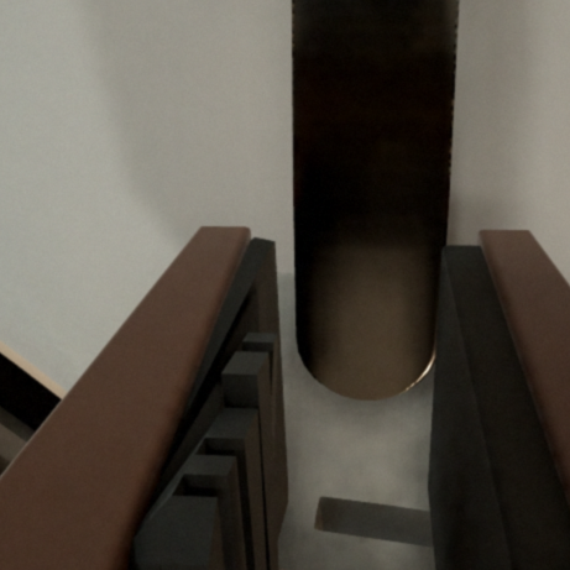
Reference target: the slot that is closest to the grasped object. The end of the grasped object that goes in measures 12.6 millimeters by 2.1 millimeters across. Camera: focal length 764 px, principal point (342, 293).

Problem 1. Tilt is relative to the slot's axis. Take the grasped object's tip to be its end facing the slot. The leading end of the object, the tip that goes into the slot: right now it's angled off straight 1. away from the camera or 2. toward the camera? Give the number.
2

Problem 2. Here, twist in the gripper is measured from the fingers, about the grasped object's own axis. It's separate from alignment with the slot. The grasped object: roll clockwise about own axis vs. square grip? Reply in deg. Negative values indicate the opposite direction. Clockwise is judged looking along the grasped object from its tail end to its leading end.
1

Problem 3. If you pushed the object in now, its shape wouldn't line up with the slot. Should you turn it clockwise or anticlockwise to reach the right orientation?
Turn it clockwise.

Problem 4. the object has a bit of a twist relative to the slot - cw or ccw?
ccw

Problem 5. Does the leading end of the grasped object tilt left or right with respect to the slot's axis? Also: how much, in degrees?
0 degrees

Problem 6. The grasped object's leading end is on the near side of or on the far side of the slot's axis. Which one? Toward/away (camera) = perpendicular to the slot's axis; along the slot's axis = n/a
Far side

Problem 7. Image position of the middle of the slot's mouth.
(387, 522)

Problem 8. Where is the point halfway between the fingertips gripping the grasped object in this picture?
(362, 372)

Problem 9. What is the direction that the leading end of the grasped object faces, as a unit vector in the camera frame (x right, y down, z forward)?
[0.00, 0.90, 0.43]

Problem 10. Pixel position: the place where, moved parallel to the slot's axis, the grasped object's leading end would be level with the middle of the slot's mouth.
(366, 460)
